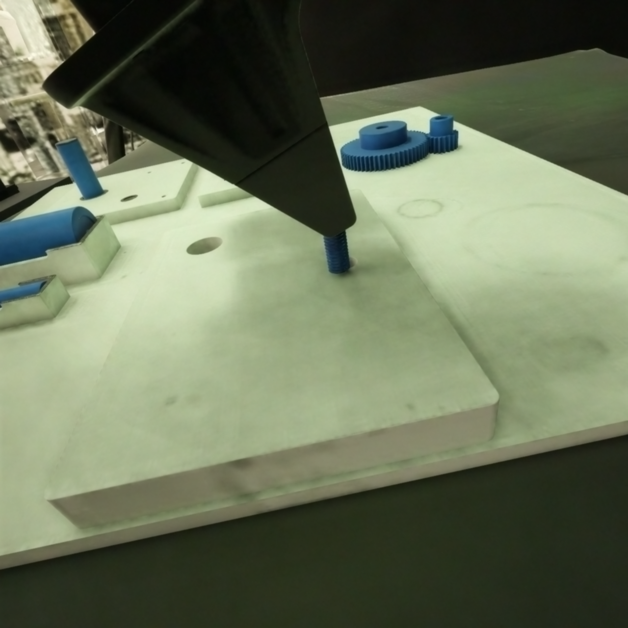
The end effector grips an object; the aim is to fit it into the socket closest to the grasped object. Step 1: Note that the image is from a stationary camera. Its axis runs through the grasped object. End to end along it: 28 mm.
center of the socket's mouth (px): [345, 262]
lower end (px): [339, 268]
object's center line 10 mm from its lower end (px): [335, 243]
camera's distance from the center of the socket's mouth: 15.0 cm
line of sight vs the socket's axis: 61°
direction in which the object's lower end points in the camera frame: [0.16, 0.80, 0.58]
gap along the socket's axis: 2 mm
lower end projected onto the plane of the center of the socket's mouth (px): [339, 271]
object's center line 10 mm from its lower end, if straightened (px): [335, 243]
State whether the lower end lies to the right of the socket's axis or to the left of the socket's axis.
left
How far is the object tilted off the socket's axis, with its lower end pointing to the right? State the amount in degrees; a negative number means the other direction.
-1
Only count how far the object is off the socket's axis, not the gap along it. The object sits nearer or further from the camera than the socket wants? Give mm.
Nearer, 6 mm.
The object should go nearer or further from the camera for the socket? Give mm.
Further, 6 mm.
